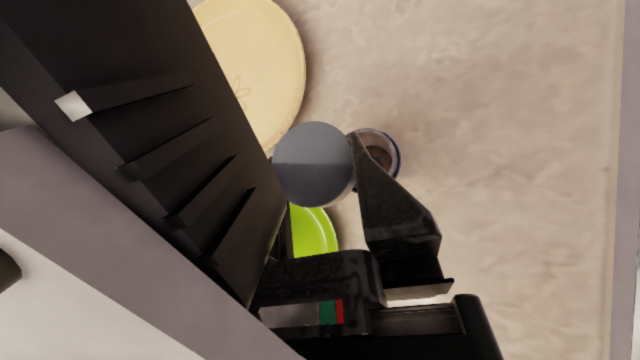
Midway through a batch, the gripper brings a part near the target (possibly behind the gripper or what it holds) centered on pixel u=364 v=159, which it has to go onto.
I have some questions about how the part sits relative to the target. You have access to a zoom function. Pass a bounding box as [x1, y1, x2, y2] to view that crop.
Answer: [240, 40, 460, 260]
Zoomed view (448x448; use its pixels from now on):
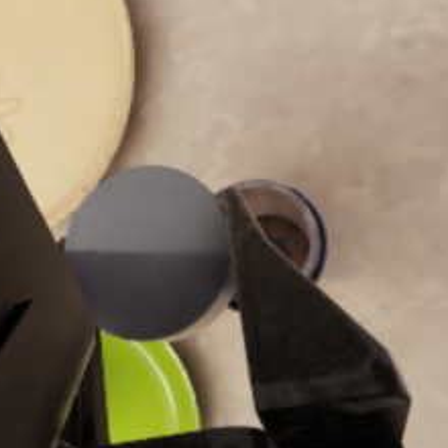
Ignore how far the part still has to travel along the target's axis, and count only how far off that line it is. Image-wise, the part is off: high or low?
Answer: Low
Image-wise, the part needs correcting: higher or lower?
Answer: Higher
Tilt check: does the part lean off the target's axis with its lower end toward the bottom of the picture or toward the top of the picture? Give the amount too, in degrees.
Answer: 6° down
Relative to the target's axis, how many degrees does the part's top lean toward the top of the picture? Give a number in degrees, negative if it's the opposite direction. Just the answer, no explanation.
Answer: 6
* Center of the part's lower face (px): (162, 261)
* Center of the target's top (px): (252, 242)
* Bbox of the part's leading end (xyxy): [89, 183, 241, 341]
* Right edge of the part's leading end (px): (242, 259)
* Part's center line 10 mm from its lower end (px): (151, 256)
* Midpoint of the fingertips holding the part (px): (150, 228)
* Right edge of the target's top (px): (319, 240)
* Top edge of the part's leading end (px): (164, 184)
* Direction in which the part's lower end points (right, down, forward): [0.30, 0.11, 0.95]
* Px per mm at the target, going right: 3.1
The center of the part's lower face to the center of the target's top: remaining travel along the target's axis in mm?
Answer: Unclear when looking along the axis: about 4 to 20 mm. A side view would help.
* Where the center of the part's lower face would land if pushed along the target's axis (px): (173, 263)
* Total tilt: 7°
